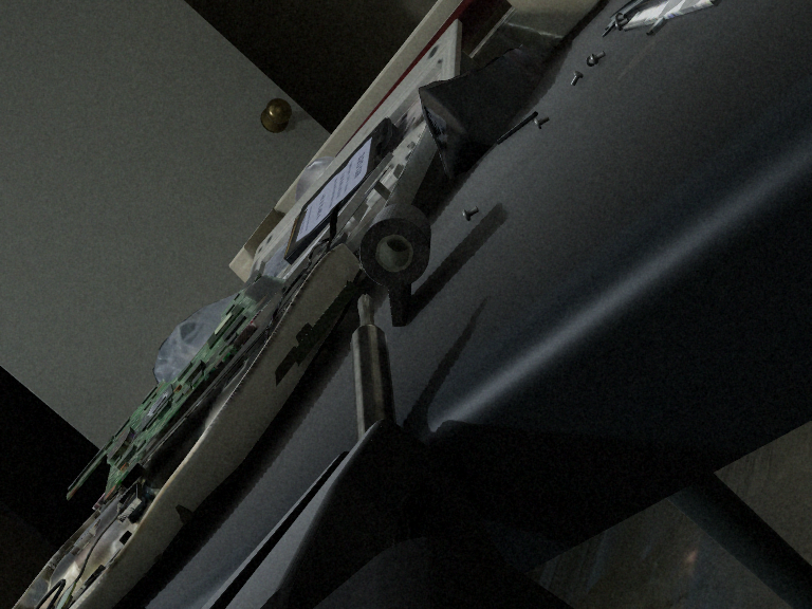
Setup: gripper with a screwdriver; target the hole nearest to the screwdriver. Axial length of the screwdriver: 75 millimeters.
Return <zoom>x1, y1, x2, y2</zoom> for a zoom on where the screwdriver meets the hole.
<zoom>250, 150, 470, 370</zoom>
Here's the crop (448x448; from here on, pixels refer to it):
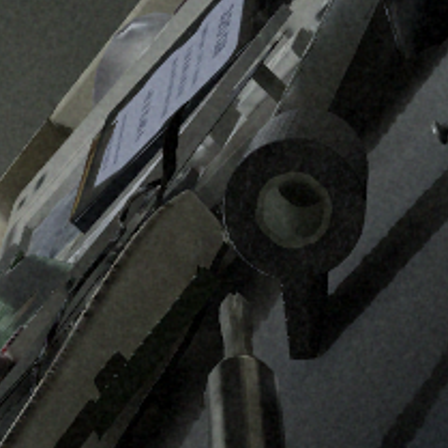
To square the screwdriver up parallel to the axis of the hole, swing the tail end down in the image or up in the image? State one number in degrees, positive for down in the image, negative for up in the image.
-24
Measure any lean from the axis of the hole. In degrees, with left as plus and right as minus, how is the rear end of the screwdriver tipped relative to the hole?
-6°
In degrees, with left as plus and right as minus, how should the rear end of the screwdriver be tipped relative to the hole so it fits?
+6°
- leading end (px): (234,297)
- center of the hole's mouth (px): (293,210)
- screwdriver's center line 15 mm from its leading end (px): (241,387)
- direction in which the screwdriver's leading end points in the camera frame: [-0.08, -0.57, 0.82]
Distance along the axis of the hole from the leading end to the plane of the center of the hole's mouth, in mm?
Hard to tell from nearly end-on: about 42 to 70 mm. A side view would help.
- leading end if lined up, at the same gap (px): (264,298)
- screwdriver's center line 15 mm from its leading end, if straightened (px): (222,326)
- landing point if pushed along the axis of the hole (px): (270,209)
